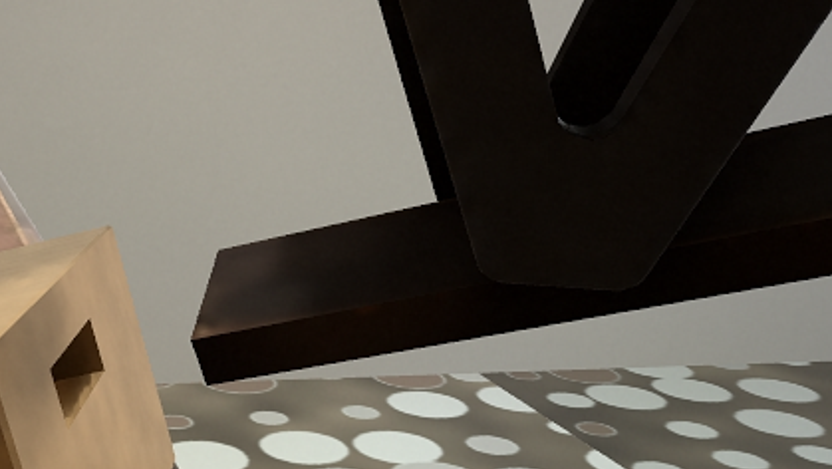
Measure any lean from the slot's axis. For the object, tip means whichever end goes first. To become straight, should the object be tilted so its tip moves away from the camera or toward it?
It should be tilted so its tip moves toward the camera.
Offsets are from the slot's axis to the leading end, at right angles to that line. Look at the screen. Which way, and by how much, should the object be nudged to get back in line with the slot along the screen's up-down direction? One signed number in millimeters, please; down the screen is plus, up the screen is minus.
+3 mm
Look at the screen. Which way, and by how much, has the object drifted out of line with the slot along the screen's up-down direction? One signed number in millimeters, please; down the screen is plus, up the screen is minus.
-3 mm
